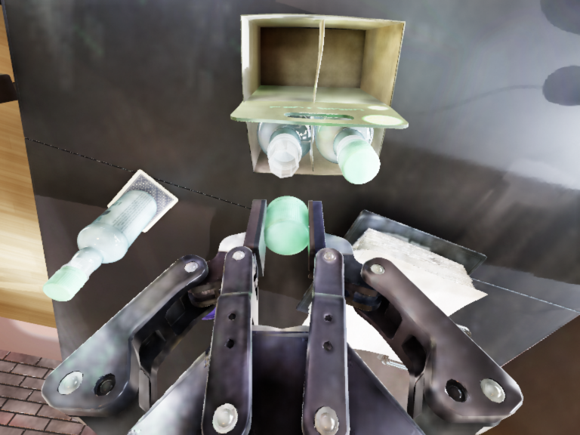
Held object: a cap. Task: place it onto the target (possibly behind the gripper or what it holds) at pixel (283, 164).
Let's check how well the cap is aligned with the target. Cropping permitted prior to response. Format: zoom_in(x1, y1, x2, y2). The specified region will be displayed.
zoom_in(210, 140, 350, 280)
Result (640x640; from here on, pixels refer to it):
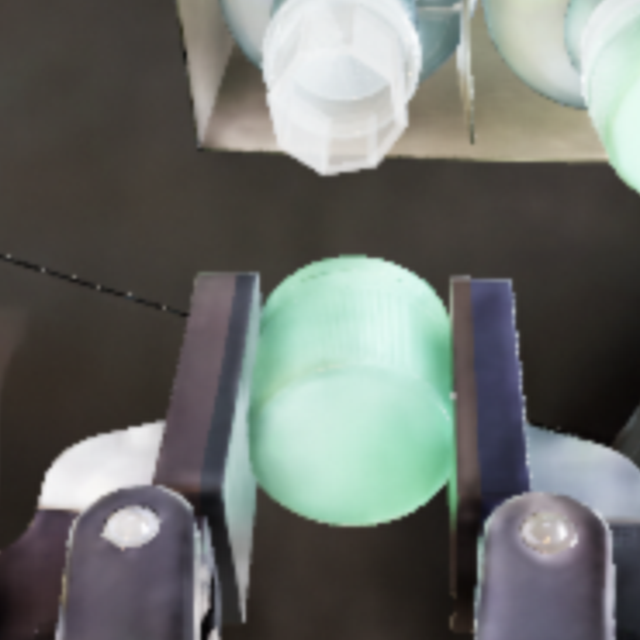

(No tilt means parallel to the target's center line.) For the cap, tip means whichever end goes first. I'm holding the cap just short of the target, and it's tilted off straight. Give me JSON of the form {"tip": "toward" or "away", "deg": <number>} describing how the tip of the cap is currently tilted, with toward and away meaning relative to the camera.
{"tip": "toward", "deg": 2.3}
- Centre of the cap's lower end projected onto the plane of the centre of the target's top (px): (358, 215)
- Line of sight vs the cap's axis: 34.7 degrees

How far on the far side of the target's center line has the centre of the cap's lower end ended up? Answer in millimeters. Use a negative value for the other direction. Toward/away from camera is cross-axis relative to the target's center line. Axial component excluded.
16.6
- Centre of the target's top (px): (337, 111)
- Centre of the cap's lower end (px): (354, 338)
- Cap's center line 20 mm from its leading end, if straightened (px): (351, 431)

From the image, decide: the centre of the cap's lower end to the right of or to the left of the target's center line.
Right

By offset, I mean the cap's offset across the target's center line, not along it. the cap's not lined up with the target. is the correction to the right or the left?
to the left
